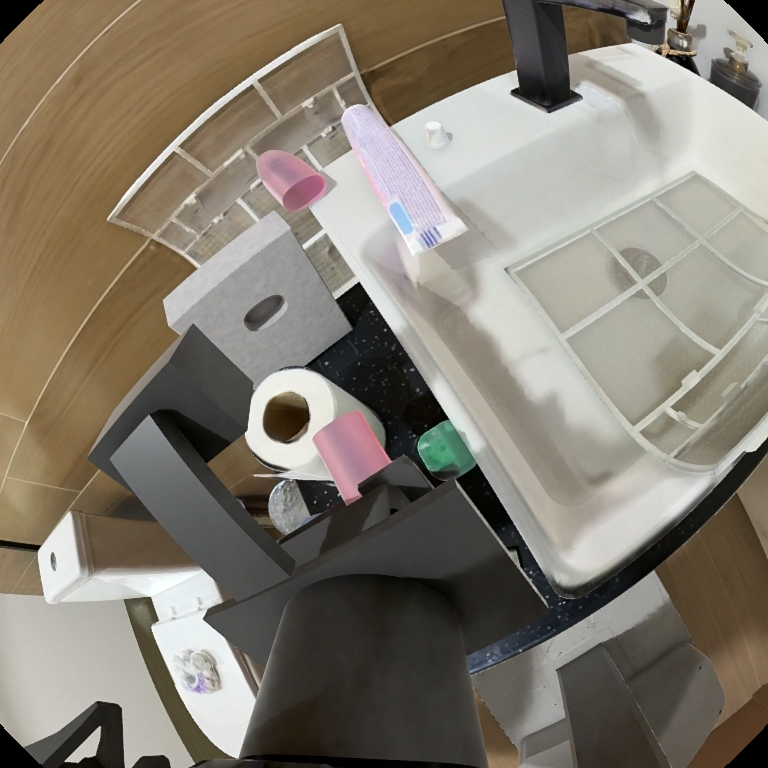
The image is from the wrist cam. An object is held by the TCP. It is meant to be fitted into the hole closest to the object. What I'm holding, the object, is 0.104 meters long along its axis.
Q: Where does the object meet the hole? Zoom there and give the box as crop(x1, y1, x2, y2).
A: crop(190, 220, 520, 550)
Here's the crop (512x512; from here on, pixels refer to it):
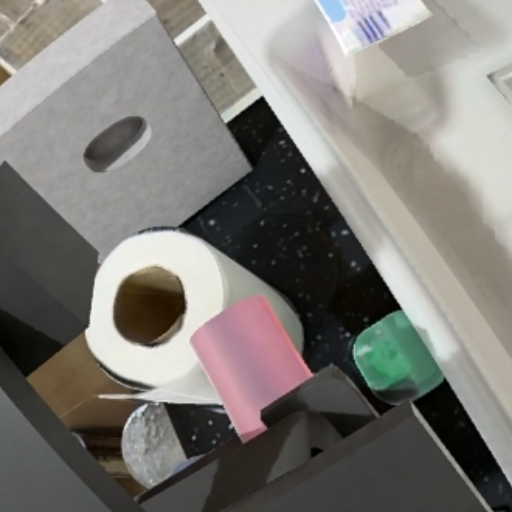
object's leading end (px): [228, 322]
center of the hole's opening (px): [117, 145]
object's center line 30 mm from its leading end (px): [265, 386]
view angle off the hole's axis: 42 deg
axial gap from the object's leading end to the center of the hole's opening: 124 mm
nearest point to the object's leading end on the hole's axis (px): [231, 327]
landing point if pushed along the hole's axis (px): [114, 138]

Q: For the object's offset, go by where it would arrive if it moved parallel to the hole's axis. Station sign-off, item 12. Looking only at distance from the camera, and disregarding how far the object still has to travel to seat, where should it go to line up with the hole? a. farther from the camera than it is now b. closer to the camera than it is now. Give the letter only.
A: a

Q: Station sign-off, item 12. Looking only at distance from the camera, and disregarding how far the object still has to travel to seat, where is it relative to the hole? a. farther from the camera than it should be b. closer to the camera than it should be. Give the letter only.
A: b

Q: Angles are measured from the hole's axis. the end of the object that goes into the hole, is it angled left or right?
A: right

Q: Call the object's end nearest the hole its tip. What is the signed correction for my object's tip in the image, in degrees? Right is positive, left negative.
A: -4°

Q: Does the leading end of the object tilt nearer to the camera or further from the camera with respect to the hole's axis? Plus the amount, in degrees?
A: nearer, 1 deg
